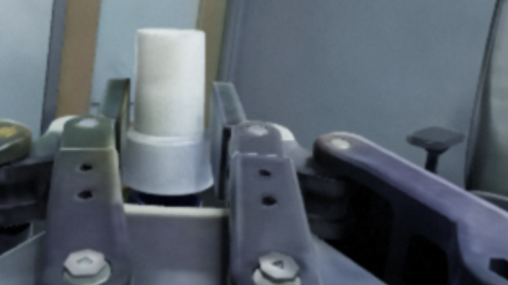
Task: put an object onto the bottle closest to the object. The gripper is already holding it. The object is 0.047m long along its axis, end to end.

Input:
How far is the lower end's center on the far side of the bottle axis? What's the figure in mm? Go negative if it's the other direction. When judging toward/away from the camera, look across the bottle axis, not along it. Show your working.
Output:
Lower end at (167, 179), bottle at (166, 196)
Gap along the axis ≈ 3.9 mm
Pushed straight on, it lands at (166, 191)
Its miss has a component of 5.1 px away from the camera
Scale that way ≈ 1.22 px/mm
Offset = 5.1 / 1.22 = 4.2 mm
Answer: 4.2

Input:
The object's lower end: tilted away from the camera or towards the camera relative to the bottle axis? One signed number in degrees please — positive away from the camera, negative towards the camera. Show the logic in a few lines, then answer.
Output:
If it were straight, the object would be seen about 70° from end-on
It's seen about 71° from end-on
Its upper end leans 71 - 70 = 1° away from the camera, so its lower end points towards the camera
Answer: -1

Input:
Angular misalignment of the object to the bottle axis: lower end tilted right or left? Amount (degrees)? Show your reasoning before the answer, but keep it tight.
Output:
Lower end at (167, 179)
30 mm back along its center line: (169, 85)
If it were straight, that would be at (179, 86)
The difference has a component of 10.1 px left
At about 3.22 px/mm, that's 10.1 / 3.22 = 3.1 mm
Its upper end leans asin(3.1 / 30) = 6° that way, so its lower end points right
Answer: right, 6 degrees

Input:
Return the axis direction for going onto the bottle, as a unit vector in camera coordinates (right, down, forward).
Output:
[-0.12, 0.99, 0.09]

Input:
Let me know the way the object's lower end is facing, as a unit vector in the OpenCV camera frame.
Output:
[-0.02, 1.00, 0.07]

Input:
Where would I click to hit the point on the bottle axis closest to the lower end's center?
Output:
(167, 184)
